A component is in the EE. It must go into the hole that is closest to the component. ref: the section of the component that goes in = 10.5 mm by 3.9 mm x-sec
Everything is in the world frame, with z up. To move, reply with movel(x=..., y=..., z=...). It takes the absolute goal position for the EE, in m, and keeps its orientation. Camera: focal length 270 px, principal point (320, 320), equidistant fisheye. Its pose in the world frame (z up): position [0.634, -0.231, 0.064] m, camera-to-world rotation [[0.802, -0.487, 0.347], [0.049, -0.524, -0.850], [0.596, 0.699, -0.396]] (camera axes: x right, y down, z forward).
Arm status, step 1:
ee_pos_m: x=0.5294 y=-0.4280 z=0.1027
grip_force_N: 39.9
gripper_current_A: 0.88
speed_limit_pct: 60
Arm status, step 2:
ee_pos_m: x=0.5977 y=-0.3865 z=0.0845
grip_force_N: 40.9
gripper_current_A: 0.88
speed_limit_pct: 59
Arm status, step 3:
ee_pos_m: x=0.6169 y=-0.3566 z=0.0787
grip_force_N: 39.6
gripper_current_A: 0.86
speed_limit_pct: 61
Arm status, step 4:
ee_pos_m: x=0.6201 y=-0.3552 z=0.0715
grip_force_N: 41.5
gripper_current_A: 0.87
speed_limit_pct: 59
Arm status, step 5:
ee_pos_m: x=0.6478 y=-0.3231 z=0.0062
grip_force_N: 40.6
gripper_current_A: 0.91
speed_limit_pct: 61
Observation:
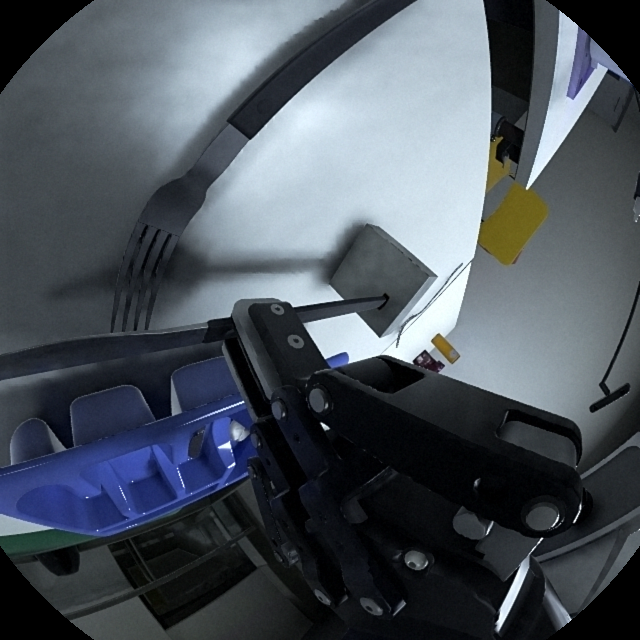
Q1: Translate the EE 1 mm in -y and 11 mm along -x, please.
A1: movel(x=0.6368, y=-0.3241, z=0.0062)
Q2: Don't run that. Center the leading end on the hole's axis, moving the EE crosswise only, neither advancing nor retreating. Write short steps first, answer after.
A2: Now at x=0.6478 y=-0.3231 z=0.0062
Move by x=0.0002 y=0.0003 z=0.0004
x: 0.6478 + 0.0002 = 0.6480
y: -0.3231 + 0.0003 = -0.3228
z: 0.0062 + 0.0004 = 0.0066
=> movel(x=0.6480, y=-0.3228, z=0.0066)
